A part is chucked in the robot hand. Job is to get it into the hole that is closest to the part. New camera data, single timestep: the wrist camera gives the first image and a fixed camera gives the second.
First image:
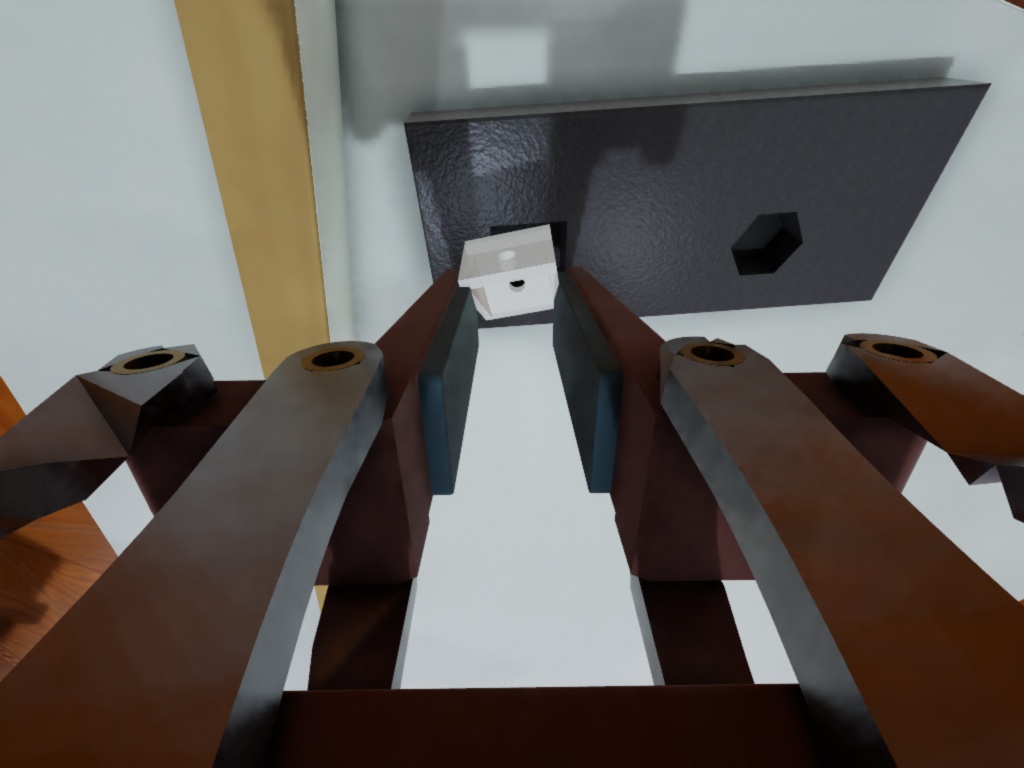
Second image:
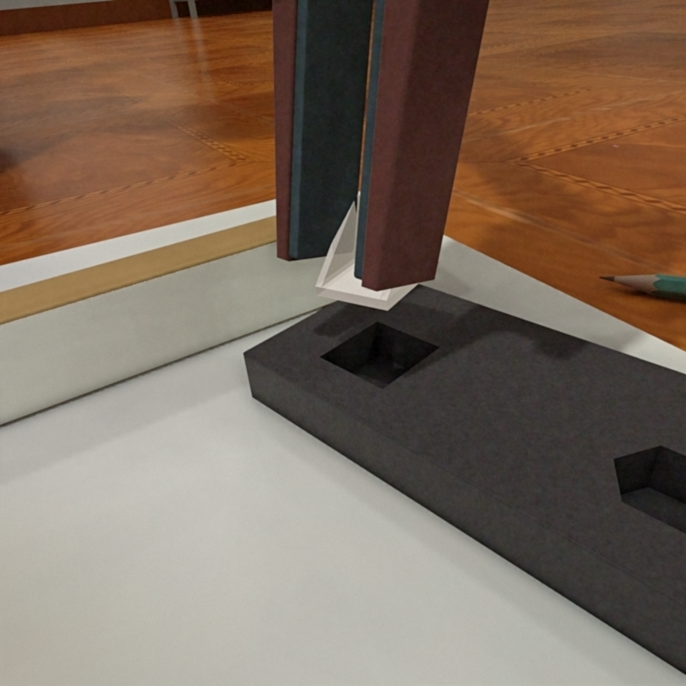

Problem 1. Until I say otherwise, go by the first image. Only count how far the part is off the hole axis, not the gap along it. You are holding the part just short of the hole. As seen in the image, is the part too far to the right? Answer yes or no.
No
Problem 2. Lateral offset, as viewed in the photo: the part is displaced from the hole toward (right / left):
Left
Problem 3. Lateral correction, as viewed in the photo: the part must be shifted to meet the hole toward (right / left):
Right
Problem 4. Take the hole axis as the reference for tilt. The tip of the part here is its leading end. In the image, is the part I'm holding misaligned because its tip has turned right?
Yes
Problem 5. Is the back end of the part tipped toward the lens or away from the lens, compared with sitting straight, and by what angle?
Away from the lens, 2°
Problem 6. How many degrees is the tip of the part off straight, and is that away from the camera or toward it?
2°, toward the camera
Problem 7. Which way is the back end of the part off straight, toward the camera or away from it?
Away from the camera, by 2°.
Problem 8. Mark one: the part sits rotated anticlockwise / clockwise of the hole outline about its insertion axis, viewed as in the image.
anticlockwise
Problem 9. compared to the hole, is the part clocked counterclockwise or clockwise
counterclockwise
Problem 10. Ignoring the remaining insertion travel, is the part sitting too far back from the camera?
No.
